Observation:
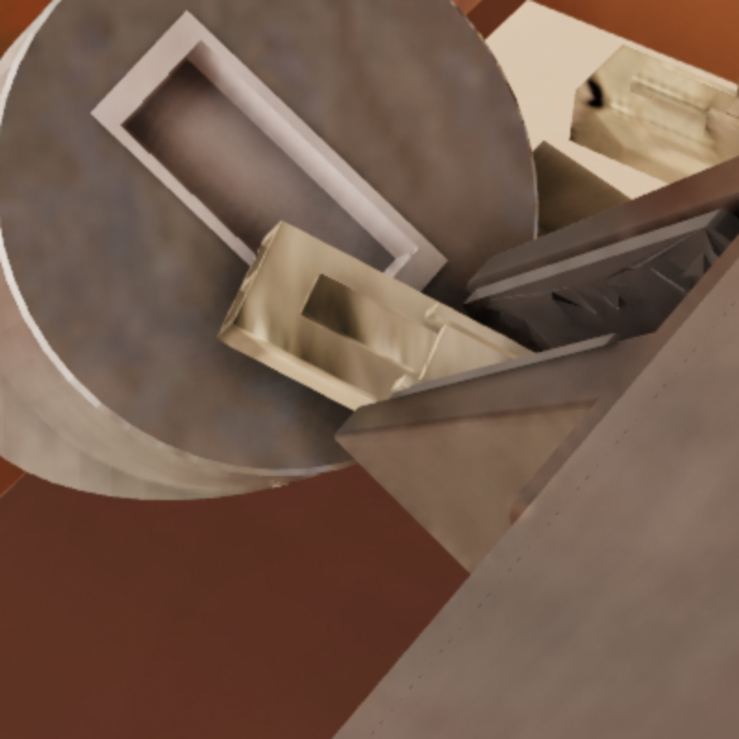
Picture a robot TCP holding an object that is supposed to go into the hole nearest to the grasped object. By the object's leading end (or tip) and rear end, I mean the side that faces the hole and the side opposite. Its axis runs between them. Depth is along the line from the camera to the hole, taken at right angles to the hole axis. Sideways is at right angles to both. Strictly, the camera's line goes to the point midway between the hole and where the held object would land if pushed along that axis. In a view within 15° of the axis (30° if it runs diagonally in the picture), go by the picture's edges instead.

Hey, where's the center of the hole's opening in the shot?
(270, 187)

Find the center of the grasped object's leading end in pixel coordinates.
(373, 357)

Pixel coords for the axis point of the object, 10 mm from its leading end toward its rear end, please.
(402, 337)

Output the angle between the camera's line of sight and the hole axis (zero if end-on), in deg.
20°

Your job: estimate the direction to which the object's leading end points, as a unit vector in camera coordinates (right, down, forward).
[-0.14, 0.27, 0.95]

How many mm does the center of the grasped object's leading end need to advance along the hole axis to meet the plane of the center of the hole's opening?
6 mm

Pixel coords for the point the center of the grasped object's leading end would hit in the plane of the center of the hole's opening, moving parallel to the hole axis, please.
(351, 365)

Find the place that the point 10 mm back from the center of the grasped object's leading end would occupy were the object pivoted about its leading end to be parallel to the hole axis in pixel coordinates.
(409, 343)

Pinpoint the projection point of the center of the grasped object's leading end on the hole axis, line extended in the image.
(290, 175)

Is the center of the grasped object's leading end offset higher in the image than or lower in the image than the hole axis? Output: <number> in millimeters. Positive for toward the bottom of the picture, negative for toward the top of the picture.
19

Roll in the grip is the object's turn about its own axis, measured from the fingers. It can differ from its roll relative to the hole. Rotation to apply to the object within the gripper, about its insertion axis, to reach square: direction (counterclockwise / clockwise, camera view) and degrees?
clockwise, 16°

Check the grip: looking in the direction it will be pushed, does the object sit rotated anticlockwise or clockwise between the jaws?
It sits rotated anticlockwise between the jaws.

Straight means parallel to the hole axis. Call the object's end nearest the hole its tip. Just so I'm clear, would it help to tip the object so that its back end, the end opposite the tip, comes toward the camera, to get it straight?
No

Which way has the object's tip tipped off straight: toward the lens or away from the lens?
Away from the lens, by 2°.

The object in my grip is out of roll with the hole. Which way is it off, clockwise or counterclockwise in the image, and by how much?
Counterclockwise, by 16°.

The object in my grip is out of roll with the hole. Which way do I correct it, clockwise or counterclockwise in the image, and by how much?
Clockwise, by 16°.
